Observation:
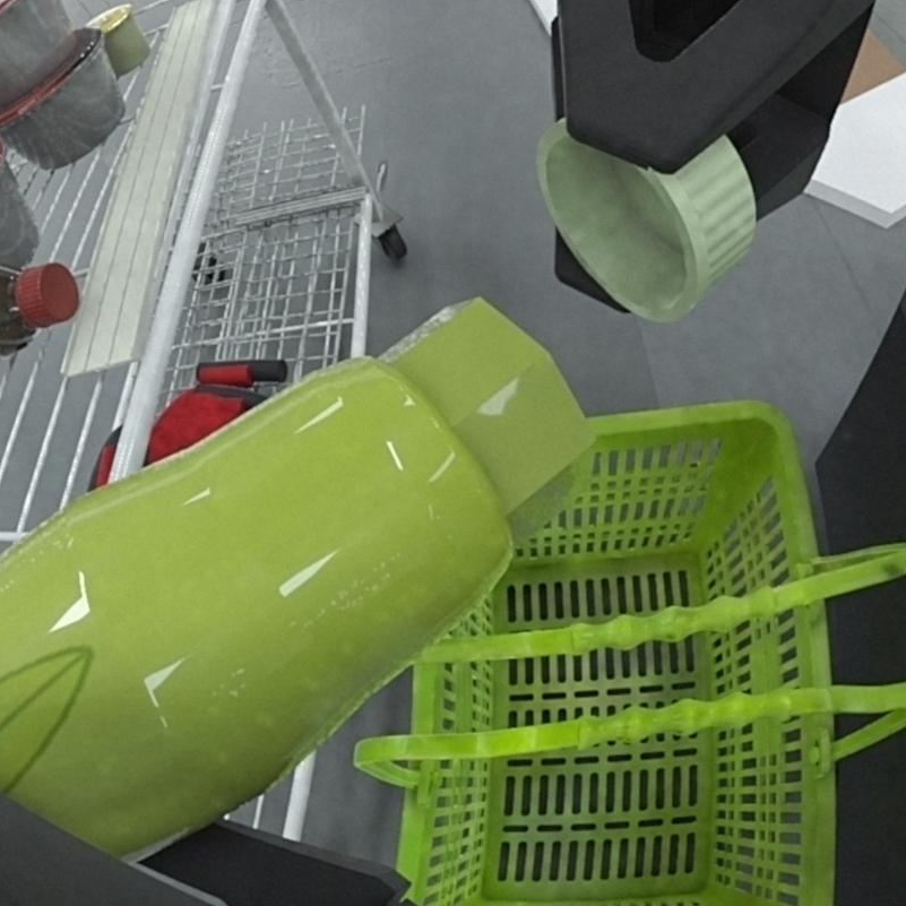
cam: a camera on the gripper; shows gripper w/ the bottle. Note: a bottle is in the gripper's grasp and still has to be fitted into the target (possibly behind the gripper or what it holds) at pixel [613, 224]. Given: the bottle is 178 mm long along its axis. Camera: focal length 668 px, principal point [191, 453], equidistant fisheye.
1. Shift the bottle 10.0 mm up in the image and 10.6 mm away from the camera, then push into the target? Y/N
No. Tilt the bottle's tail end 5° away from the camera, pivoting on its leading end. Then make that move, and guide it straight in.
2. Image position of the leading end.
[519, 393]
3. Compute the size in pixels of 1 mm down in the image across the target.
7.1
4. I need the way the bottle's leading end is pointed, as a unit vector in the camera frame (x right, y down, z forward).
[0.81, -0.59, -0.09]
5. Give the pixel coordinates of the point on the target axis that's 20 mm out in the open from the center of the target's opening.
[513, 297]
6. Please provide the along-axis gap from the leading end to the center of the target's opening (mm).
30.3
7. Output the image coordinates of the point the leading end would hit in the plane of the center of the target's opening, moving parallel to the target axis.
[688, 261]
